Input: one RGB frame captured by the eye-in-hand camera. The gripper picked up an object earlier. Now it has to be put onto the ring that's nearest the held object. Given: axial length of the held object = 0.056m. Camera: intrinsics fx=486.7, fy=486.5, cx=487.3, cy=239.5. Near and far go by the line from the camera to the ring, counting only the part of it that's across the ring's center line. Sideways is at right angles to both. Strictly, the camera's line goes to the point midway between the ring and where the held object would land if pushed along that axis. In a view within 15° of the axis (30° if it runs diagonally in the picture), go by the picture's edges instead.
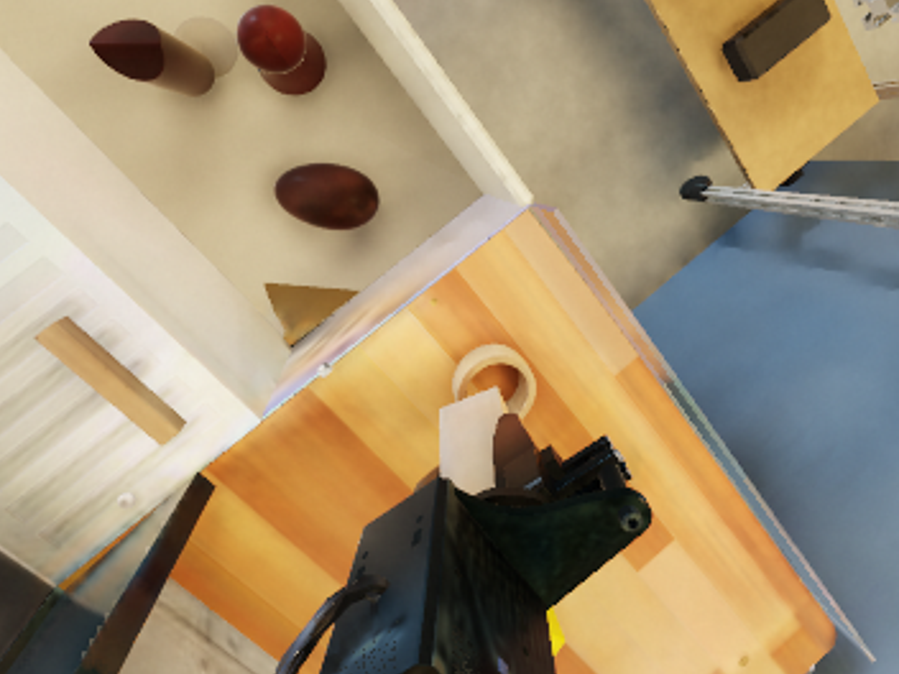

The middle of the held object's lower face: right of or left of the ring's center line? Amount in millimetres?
Left, 13 mm

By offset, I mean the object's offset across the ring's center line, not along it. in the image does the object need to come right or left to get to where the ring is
right

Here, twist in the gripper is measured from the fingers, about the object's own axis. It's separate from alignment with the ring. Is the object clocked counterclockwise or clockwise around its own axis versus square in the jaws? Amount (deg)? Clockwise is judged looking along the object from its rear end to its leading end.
Clockwise, 15°

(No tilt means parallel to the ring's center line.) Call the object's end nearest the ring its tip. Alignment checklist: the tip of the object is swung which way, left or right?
right

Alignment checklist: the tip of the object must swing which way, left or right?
left

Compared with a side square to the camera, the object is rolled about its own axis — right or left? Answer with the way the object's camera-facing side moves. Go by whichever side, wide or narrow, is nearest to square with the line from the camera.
Left
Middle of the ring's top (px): (497, 394)
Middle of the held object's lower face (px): (479, 422)
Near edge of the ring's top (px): (482, 359)
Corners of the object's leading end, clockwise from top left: (438, 408), (497, 385), (518, 436), (462, 457)
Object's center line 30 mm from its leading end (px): (486, 470)
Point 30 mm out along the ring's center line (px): (514, 426)
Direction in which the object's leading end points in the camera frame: [-0.11, -0.29, 0.95]
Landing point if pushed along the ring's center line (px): (473, 406)
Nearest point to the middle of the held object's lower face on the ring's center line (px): (505, 408)
